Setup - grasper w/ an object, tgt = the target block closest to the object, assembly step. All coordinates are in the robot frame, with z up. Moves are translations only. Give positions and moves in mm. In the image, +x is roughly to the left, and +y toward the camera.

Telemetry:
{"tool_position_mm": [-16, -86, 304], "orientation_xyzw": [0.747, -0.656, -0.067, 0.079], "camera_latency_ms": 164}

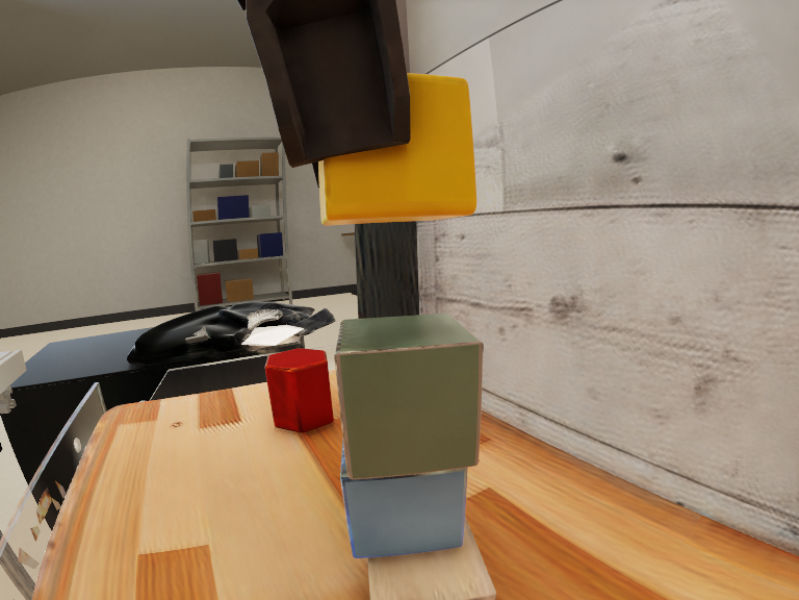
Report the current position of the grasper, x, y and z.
[-16, -86, 304]
